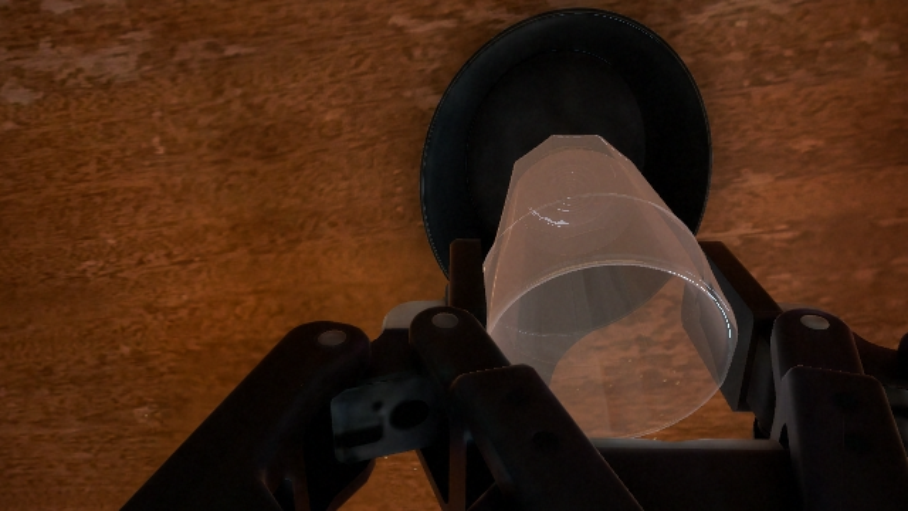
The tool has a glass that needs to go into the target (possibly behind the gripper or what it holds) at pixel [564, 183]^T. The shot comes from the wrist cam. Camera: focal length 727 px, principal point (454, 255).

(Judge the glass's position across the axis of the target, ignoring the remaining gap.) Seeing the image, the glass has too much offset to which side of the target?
The right
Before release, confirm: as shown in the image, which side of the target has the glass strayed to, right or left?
Right
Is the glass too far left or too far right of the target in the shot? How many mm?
Right, 0.8 mm
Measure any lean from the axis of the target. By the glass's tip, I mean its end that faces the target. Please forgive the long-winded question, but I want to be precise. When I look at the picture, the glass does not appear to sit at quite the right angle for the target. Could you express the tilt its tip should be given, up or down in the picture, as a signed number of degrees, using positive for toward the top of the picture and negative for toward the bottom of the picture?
-20°
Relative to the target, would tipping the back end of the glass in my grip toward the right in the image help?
No
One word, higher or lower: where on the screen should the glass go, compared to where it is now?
lower
